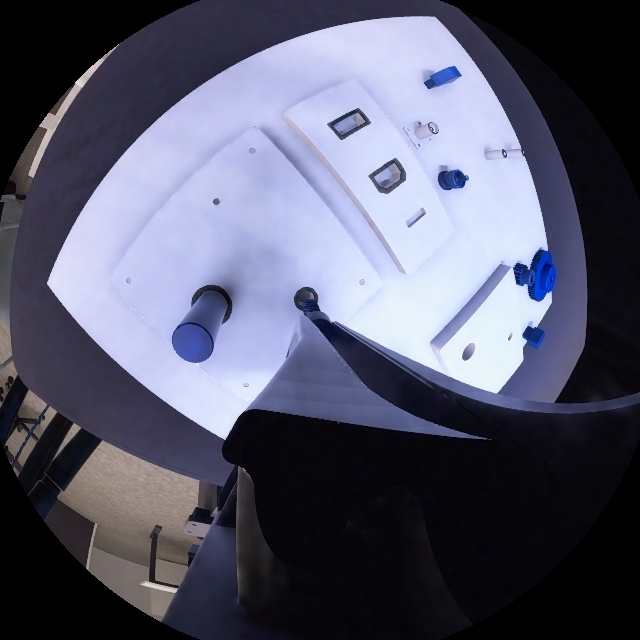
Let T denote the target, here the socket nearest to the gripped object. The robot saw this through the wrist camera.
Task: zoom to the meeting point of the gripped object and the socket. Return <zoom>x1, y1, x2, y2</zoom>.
<zoom>250, 270, 350, 370</zoom>
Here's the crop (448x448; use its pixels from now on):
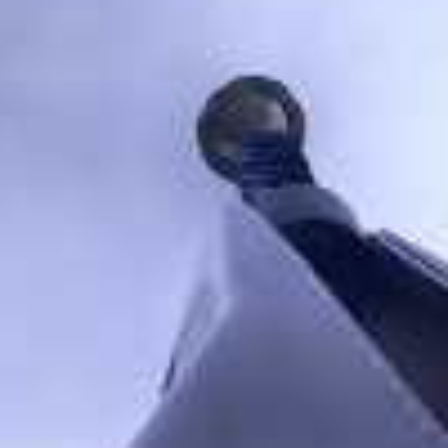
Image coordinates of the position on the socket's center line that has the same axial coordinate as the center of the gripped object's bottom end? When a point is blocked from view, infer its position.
[263, 146]
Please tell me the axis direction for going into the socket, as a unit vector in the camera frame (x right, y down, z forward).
[-0.26, -0.36, 0.90]
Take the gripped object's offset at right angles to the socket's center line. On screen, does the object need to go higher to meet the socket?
Yes
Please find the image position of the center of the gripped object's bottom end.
[269, 162]
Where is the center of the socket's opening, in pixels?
[251, 131]
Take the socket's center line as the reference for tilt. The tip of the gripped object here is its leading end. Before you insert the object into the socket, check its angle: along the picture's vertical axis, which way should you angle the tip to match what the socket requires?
Down
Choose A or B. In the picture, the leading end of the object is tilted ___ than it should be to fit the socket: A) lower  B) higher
B
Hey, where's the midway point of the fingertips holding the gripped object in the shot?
[287, 247]
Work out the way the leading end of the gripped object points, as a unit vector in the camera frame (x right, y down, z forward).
[-0.16, -0.43, 0.89]
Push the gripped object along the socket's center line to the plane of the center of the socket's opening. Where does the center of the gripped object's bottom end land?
[257, 146]
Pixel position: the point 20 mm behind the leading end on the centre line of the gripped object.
[295, 242]
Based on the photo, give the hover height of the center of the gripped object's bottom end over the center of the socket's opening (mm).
6 mm
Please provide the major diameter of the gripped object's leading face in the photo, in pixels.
72 px
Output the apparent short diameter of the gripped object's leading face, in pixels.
65 px
